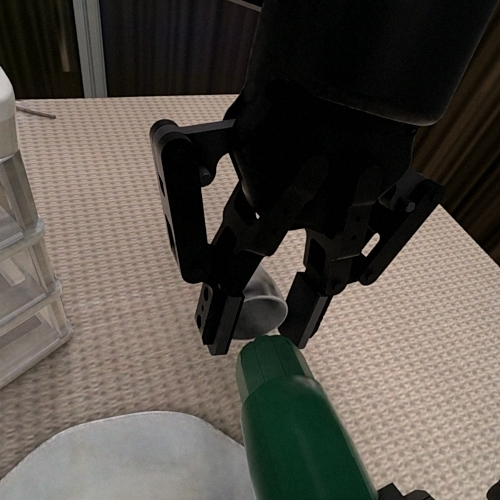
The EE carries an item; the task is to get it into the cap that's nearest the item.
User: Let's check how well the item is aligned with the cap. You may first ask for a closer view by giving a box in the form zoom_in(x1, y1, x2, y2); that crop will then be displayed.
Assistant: zoom_in(110, 210, 400, 500)
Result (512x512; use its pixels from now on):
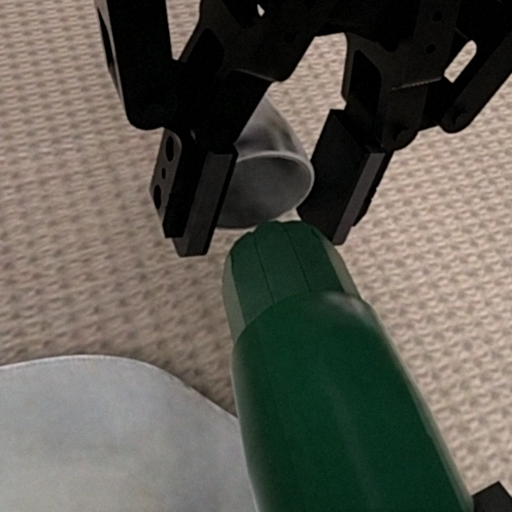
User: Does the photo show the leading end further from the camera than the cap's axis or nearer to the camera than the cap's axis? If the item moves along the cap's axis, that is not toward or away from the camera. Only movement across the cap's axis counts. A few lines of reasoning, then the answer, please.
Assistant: Leading end at (277, 263), cap at (253, 194)
Gap along the axis ≈ 24.9 mm
Pushed straight in, it lands at (251, 189)
Its miss has a component of 5.1 px nearer to the camera
Scale that way ≈ 1.87 px/mm
Offset = 5.1 / 1.87 = 2.7 mm
Answer: nearer
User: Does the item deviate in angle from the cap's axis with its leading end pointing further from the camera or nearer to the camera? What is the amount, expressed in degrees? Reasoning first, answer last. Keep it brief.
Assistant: If it were straight, the item would be seen about 63° from end-on
It's seen about 42° from end-on
Its tail end leans 63 - 42 = 21° nearer to the camera, so its leading end points further from the camera
Answer: further, 21°
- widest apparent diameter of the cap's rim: 116 px
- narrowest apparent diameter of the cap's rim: 63 px
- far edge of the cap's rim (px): (263, 222)
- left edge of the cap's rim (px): (198, 214)
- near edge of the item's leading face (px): (262, 221)
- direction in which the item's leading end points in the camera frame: [-0.19, -0.41, 0.89]
